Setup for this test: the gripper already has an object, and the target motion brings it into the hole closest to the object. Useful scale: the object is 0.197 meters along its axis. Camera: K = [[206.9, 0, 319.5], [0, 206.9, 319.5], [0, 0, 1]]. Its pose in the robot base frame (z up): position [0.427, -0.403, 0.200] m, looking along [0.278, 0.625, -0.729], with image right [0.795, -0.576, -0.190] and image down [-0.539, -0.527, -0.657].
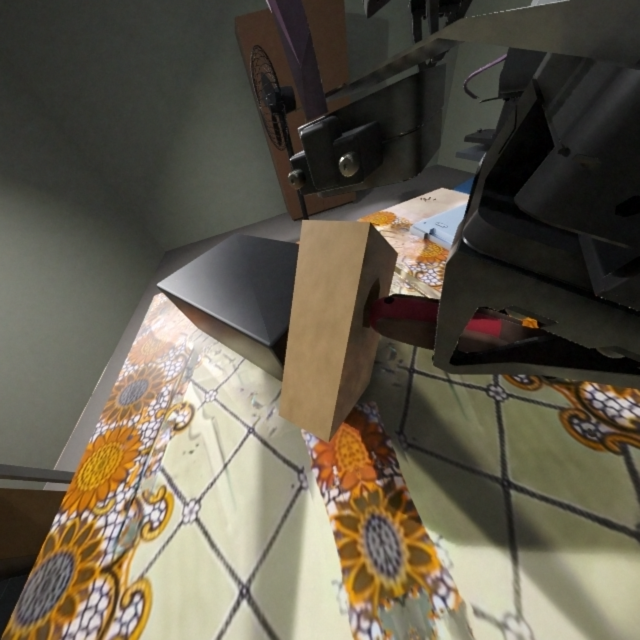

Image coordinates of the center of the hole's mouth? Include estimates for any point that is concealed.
(371, 304)
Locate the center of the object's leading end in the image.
(373, 313)
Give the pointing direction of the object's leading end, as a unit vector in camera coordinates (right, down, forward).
[-0.82, -0.21, 0.53]
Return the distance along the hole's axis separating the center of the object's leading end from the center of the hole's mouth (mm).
2.0 mm
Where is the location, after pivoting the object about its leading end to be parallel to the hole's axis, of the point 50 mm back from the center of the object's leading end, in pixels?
(461, 333)
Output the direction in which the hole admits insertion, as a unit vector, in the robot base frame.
[-0.44, 0.90, 0.00]
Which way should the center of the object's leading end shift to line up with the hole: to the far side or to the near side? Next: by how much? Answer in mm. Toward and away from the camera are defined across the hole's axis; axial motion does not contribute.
Unclear from this view: somewhere between 10.0 mm to the near side and 3.0 mm to the far side. I'd look again from closer, or from another side.
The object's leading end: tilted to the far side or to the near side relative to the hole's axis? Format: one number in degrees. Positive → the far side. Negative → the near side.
6
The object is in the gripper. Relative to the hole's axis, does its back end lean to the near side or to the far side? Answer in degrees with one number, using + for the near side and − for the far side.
6
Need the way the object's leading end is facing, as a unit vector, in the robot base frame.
[-0.40, 0.91, -0.09]
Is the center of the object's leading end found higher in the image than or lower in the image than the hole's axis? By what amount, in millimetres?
lower, 5.1 mm
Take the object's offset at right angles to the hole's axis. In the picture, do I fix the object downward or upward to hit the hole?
Fix it upward in the picture.
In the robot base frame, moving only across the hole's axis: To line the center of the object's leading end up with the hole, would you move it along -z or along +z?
+z
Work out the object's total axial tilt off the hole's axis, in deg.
6°
